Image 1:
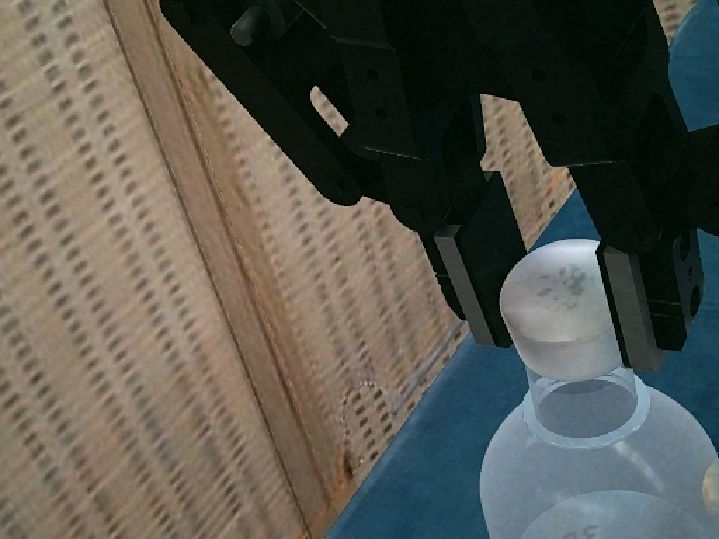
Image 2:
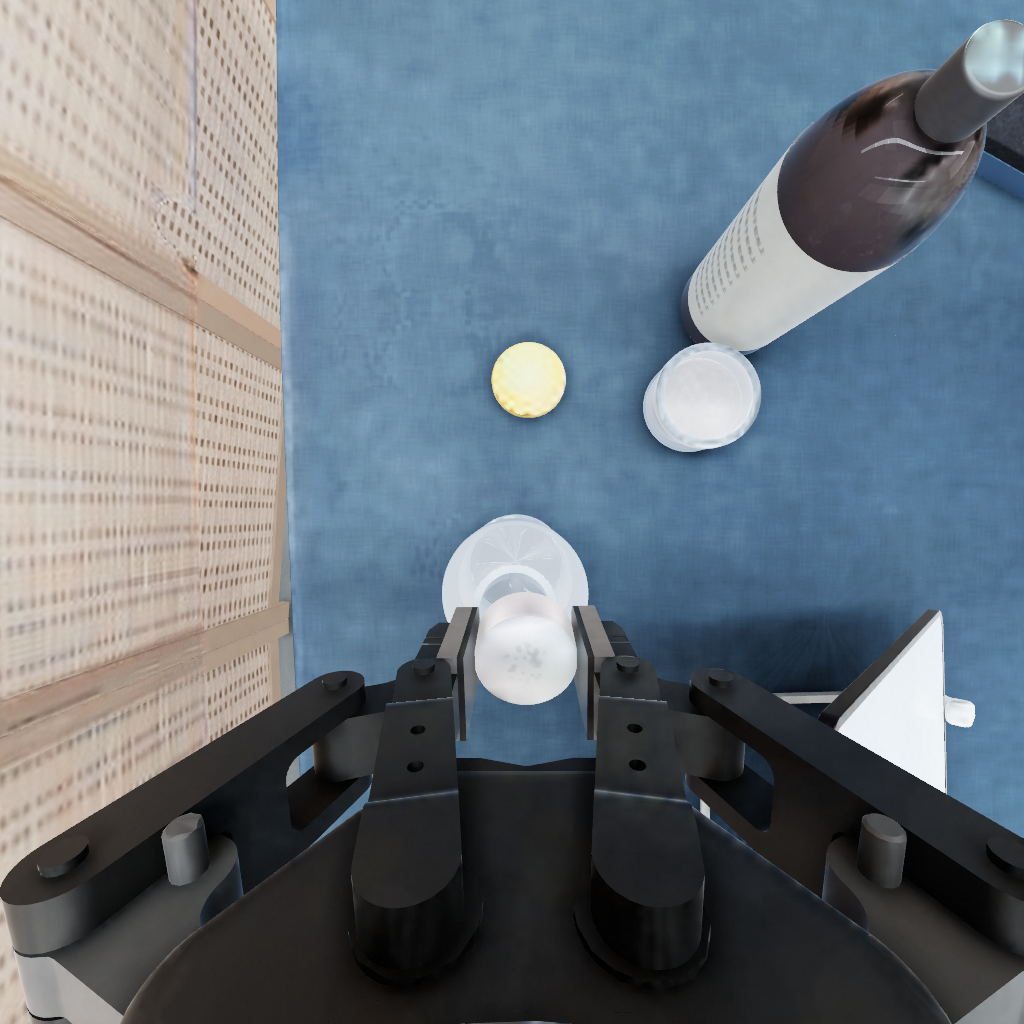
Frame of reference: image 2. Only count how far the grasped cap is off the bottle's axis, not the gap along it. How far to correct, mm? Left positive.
3.6 mm

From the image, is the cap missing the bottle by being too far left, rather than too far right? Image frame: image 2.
No

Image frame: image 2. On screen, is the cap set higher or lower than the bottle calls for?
lower

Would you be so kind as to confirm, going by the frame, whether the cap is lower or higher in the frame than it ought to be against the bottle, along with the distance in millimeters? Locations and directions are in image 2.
Lower, 3.4 mm

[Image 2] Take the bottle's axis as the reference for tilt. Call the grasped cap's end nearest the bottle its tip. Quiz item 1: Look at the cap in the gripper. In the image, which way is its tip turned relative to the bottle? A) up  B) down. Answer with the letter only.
A

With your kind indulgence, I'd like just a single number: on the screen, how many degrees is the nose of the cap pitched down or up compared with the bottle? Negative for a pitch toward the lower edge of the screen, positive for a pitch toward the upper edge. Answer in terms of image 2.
+15°
